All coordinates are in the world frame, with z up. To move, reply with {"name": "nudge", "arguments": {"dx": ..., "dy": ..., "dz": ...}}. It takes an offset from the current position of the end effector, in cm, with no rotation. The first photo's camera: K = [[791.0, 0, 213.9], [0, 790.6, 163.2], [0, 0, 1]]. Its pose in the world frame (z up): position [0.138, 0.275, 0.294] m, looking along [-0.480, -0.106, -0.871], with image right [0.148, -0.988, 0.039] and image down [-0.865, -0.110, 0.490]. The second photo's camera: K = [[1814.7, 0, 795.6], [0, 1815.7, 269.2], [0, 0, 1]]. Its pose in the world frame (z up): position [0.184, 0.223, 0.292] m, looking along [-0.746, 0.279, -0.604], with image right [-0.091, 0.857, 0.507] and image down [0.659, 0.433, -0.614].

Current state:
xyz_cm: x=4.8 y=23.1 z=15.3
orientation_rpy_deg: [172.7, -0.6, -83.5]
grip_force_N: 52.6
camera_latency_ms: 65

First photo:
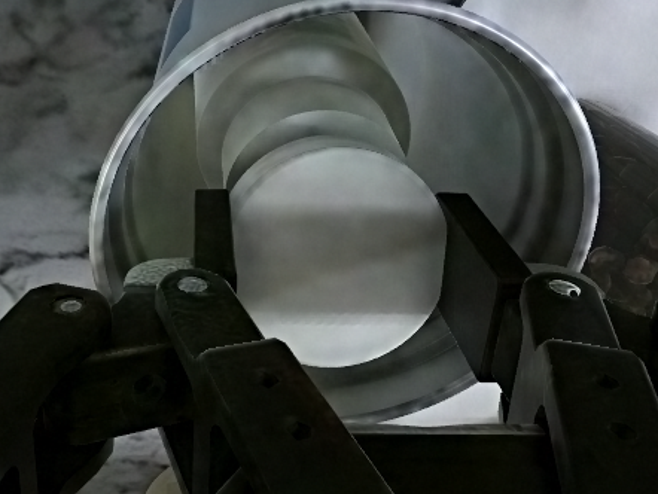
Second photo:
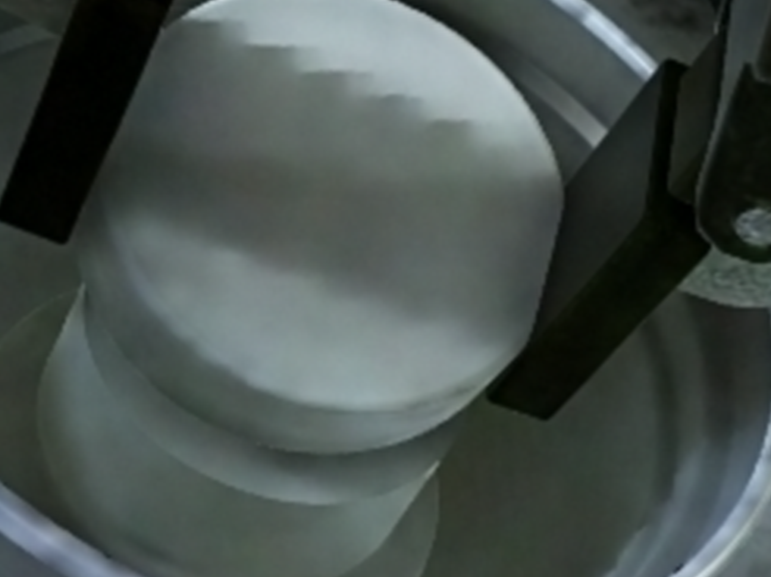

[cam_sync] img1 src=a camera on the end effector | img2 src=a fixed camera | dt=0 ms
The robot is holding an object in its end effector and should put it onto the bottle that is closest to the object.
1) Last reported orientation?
[172.7, -0.6, -83.5]

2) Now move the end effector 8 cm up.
{"name": "nudge", "arguments": {"dx": 0.0, "dy": 0.0, "dz": 8.0}}

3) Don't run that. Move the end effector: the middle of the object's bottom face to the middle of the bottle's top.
{"name": "nudge", "arguments": {"dx": 0.7, "dy": 0.2, "dz": -0.7}}
